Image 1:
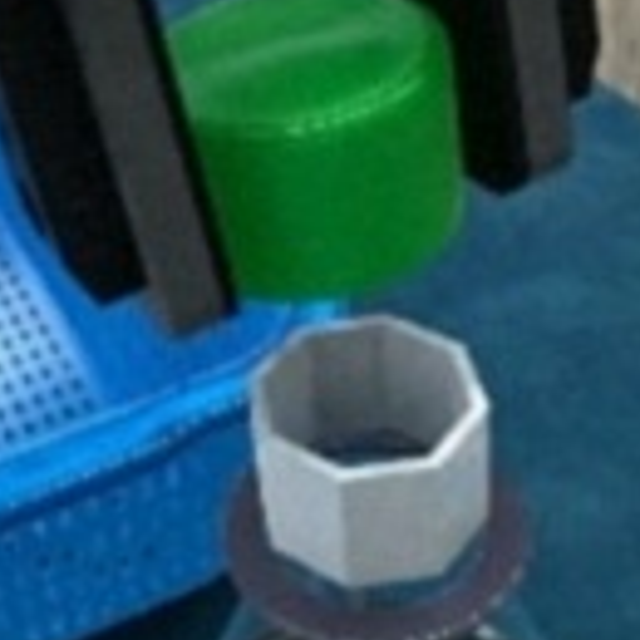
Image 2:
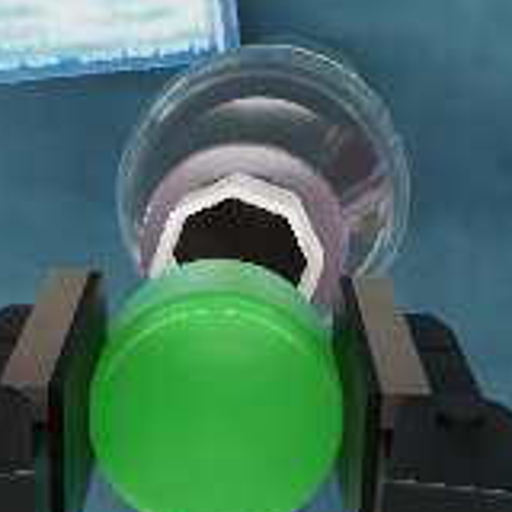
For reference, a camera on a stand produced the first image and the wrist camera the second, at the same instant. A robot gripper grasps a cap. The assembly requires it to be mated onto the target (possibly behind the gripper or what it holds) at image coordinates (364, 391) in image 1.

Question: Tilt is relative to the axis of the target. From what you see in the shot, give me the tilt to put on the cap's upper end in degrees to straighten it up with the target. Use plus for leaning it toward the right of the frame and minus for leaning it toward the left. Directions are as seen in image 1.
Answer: 4°
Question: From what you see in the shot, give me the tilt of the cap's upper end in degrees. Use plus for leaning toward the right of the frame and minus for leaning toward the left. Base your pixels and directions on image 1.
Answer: -4°
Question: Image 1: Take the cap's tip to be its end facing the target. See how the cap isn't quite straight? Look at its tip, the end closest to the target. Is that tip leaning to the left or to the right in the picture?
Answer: Right
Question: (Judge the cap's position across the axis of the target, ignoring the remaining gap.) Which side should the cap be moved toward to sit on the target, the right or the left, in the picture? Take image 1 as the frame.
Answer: right
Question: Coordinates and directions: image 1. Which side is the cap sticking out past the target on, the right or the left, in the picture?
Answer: left
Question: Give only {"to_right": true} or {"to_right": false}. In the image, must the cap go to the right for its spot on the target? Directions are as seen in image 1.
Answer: {"to_right": true}
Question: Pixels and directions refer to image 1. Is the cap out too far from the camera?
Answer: Yes
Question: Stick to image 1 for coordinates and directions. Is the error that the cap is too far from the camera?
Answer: Yes
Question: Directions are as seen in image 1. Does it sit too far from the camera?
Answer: Yes.
